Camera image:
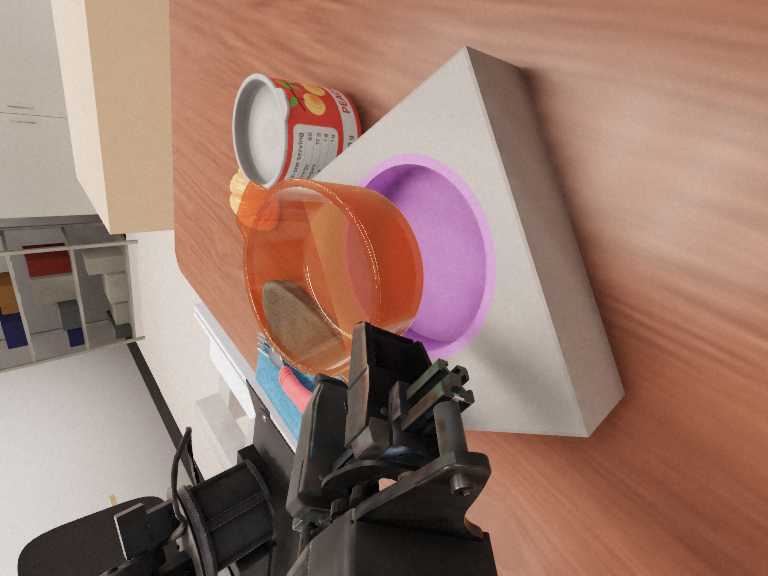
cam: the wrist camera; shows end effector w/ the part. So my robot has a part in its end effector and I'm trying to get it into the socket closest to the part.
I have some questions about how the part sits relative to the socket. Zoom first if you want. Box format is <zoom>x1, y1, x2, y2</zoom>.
<zoom>240, 0, 590, 350</zoom>
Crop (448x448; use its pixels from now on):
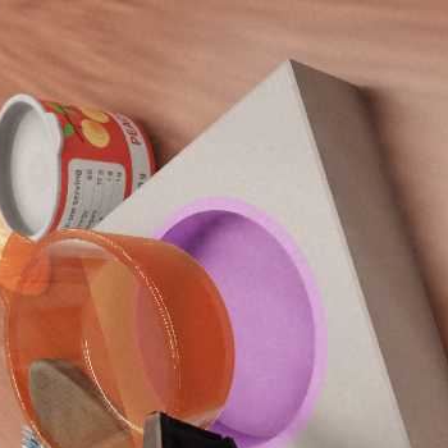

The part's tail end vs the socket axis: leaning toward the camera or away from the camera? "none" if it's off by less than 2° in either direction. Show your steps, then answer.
Leading end at (151, 344)
30 mm back along its center line: (94, 357)
If it were straight, that would be at (86, 357)
The difference has a component of 6.5 px toward the camera
At about 1.51 px/mm, that's 6.5 / 1.51 = 4.3 mm
Its tail end leans asin(4.3 / 30) = 8° that way, so its leading end points away from the camera
Answer: Toward

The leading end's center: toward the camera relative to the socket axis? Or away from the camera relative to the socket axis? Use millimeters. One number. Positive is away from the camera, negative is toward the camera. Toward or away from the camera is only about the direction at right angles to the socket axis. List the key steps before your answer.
Leading end at (151, 344), socket at (211, 334)
Gap along the axis ≈ 5.8 mm
Pushed straight in, it lands at (162, 342)
Its miss has a component of 49.6 px away from the camera
Scale that way ≈ 1.77 px/mm
Offset = 49.6 / 1.77 = 28.0 mm
Answer: 28.0
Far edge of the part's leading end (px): (86, 357)
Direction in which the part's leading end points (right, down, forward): [0.62, -0.18, 0.77]
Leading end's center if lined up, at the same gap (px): (200, 336)
